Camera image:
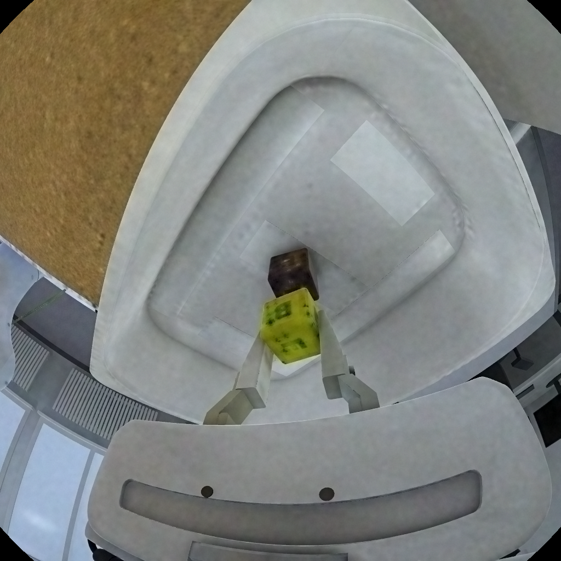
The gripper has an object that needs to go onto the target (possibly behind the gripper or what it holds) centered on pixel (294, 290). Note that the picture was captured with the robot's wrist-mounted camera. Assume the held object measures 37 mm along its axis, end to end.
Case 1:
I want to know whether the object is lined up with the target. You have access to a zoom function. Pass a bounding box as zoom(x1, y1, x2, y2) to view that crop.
zoom(240, 250, 380, 390)
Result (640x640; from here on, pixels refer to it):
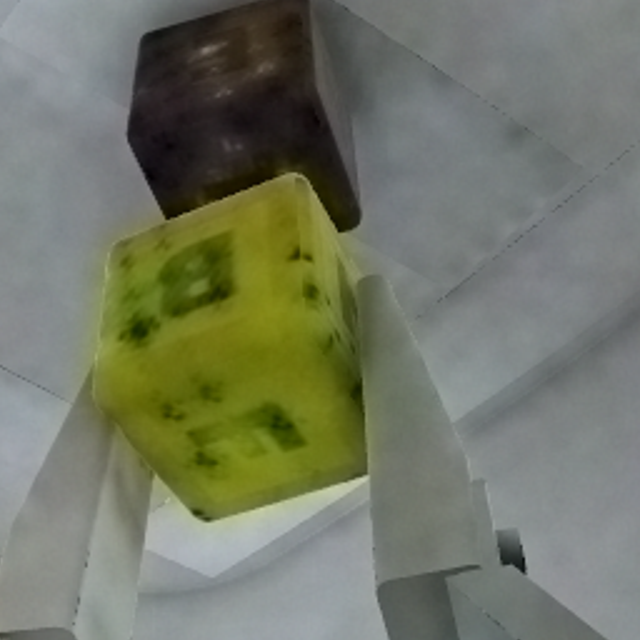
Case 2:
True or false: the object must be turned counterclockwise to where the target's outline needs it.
False
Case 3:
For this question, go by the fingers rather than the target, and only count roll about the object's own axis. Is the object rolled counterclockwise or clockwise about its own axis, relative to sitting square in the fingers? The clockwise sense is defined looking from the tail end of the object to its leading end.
Counterclockwise
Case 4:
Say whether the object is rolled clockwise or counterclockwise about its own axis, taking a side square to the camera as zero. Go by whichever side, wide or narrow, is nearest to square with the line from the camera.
Counterclockwise
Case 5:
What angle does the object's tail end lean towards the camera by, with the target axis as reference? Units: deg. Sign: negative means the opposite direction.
1
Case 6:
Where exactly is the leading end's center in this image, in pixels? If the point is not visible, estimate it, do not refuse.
[248, 274]
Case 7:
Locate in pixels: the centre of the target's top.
[247, 187]
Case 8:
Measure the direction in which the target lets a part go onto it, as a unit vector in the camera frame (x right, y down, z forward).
[0.04, -0.61, 0.79]
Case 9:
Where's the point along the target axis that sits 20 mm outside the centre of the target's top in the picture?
[247, 260]
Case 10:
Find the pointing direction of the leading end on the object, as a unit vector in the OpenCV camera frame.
[0.03, -0.59, 0.81]
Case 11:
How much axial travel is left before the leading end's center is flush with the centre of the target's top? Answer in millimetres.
23.1 mm
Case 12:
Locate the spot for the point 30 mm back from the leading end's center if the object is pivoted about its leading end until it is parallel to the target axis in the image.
[247, 409]
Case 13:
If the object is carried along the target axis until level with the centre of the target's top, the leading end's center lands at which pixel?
[248, 188]
